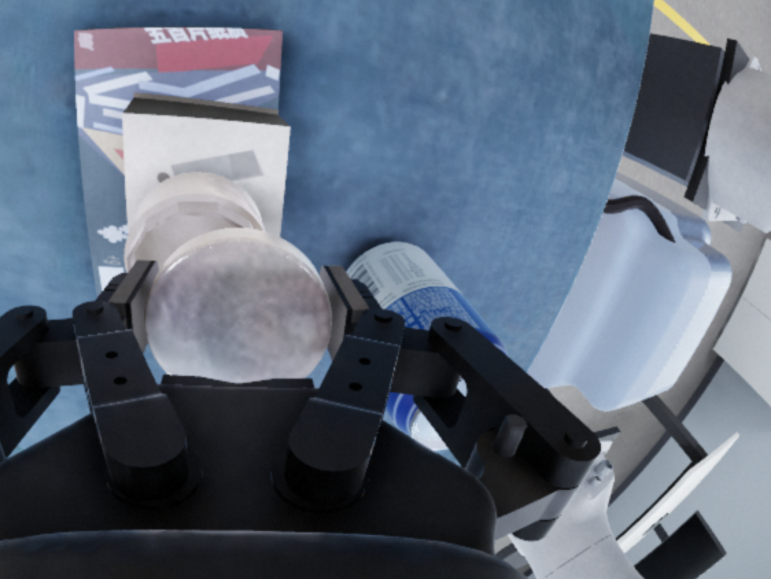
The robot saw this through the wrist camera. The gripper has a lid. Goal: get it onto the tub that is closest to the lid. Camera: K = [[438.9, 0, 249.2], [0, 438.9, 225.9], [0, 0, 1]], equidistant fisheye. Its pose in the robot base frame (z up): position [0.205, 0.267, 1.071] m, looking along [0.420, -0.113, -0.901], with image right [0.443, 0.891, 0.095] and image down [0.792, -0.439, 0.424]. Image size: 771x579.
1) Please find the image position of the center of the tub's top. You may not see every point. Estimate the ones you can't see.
(196, 276)

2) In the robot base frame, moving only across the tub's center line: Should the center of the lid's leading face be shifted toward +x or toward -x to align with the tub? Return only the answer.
-x

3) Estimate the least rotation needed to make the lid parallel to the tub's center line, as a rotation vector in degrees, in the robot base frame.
[0, 10, 0]

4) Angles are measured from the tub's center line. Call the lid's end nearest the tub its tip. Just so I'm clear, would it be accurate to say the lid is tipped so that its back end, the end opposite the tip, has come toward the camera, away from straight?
Yes

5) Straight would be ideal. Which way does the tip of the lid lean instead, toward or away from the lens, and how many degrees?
Away from the lens, 9°

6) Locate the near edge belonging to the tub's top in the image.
(192, 209)

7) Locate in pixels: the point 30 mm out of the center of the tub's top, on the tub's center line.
(196, 328)

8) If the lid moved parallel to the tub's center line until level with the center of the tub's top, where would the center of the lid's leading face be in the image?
(234, 281)

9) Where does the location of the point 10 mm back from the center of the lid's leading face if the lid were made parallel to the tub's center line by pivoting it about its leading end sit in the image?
(240, 330)

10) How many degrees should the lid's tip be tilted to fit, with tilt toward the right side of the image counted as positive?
-4°

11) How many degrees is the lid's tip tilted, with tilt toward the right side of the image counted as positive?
4°

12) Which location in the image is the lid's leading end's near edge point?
(236, 226)

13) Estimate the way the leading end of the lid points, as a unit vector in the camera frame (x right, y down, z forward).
[-0.01, -0.28, 0.96]

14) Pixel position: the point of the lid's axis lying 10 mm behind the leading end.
(237, 326)

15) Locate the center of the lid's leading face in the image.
(238, 311)

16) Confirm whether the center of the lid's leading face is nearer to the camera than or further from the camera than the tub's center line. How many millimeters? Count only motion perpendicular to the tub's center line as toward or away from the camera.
further, 3.0 mm

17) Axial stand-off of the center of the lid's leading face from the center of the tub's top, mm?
18.5 mm

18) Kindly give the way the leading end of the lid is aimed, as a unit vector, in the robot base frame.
[0.18, 0.00, -0.98]

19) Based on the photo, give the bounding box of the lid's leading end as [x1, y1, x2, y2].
[150, 227, 325, 382]

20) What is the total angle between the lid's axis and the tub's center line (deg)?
10°
